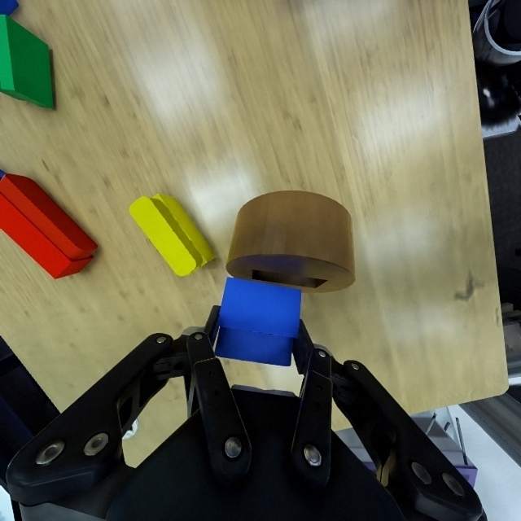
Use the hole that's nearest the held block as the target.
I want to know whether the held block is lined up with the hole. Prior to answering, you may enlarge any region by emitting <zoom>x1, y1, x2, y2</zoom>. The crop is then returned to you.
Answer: <zoom>130, 200, 350, 420</zoom>
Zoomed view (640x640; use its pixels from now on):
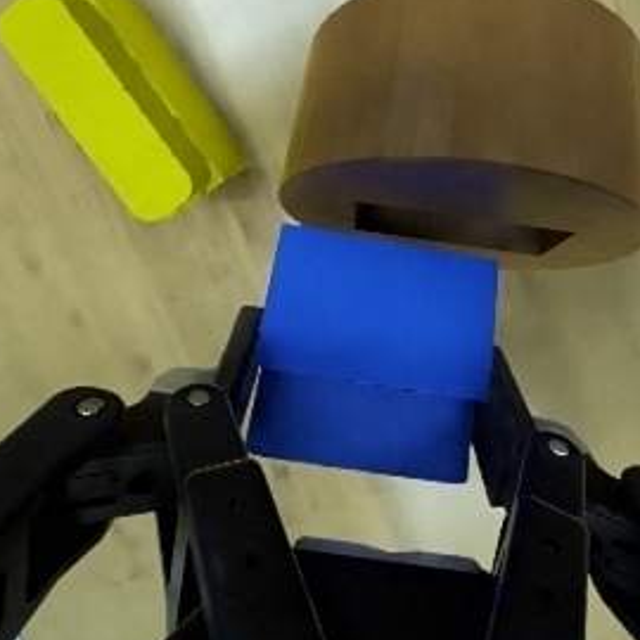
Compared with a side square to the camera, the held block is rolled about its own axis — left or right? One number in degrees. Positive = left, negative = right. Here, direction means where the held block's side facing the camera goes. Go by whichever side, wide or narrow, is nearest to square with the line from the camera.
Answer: -6
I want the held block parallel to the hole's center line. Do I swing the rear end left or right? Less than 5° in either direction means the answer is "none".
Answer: none
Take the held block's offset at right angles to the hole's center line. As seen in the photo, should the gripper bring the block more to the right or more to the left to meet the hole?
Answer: It should bring it more to the right.
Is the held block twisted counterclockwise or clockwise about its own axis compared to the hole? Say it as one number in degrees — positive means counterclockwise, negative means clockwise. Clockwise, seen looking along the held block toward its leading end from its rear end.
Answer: -5
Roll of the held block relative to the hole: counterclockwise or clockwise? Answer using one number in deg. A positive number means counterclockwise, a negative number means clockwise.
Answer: -5
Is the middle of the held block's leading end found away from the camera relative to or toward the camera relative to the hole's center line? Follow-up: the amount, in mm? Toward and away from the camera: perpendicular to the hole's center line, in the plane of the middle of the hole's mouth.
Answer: Unclear from this view: probably between 8.0 mm toward and 4.0 mm away. A closer look or another angle would help.
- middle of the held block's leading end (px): (385, 252)
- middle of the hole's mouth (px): (454, 231)
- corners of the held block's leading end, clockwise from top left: (282, 222), (500, 260), (468, 276), (286, 244)
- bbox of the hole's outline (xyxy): [352, 200, 577, 256]
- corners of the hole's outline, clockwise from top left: (352, 200), (577, 232), (540, 256), (354, 229)
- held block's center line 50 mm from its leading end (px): (359, 427)
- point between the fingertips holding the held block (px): (368, 348)
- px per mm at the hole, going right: 3.2
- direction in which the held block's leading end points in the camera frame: [0.15, -0.93, 0.35]
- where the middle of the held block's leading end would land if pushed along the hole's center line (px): (389, 224)
